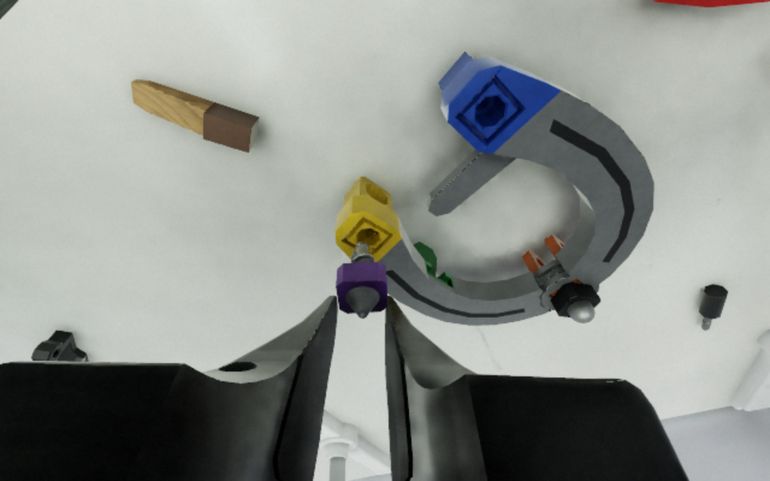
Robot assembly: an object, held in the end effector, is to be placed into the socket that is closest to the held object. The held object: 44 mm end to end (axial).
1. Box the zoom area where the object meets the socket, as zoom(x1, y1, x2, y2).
zoom(310, 180, 440, 310)
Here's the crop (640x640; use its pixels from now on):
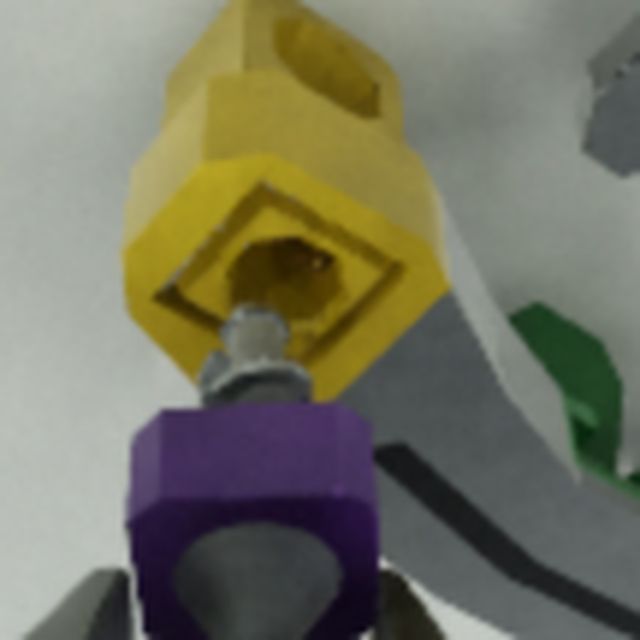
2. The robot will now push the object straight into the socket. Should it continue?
Not yet. Shift the object 2.9 mm to the right and 3.0 mm away from the viewer. Then guide it straight in.
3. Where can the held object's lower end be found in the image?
[255, 317]
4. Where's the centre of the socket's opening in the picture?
[283, 285]
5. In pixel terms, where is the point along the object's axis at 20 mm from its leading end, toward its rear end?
[256, 459]
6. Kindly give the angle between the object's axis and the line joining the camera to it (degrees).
41.1
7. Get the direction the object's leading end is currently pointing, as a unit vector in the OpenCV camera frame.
[-0.06, -0.65, 0.76]
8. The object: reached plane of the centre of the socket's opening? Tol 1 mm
no
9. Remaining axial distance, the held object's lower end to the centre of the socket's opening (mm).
8.7 mm
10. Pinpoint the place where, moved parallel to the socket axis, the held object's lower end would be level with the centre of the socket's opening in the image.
[256, 263]
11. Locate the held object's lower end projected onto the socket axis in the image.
[282, 340]
